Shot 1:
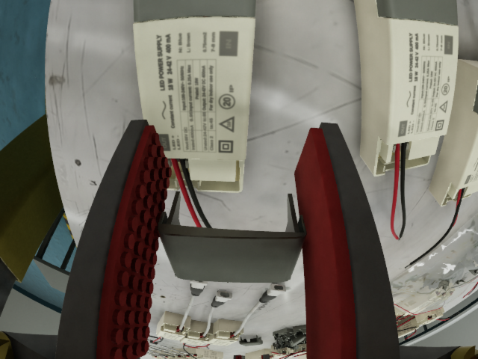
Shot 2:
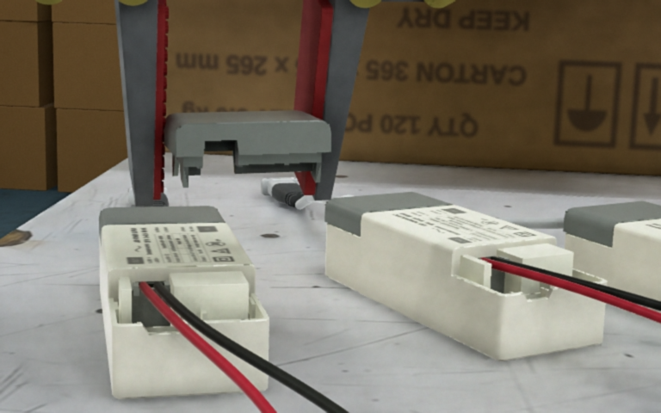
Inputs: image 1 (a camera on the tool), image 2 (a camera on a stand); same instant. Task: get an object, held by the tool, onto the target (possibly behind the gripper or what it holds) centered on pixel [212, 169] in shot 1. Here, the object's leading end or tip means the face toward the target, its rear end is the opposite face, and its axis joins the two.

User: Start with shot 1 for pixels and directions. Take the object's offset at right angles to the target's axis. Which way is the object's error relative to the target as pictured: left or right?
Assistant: Right
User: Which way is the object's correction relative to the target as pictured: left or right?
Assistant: Left
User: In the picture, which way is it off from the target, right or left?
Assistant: right
